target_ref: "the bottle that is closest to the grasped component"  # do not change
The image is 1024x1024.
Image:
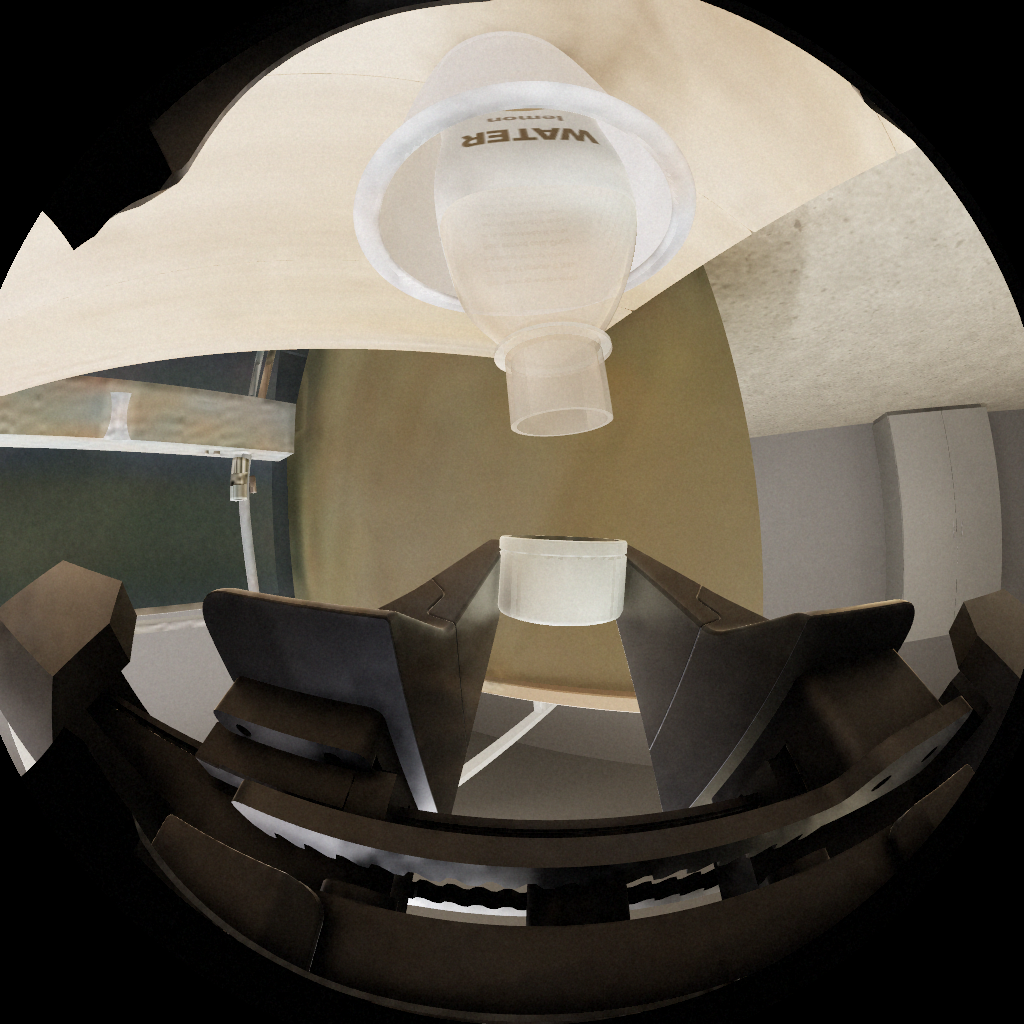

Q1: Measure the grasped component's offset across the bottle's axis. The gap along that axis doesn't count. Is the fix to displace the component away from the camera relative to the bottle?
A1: No
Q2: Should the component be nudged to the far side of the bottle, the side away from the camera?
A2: No
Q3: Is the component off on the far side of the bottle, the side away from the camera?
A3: Yes
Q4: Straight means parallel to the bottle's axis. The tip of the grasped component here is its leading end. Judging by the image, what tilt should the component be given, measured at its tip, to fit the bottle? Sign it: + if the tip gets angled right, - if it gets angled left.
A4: -7.3°
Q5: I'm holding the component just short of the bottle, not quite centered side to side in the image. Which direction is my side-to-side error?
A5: Leftward.
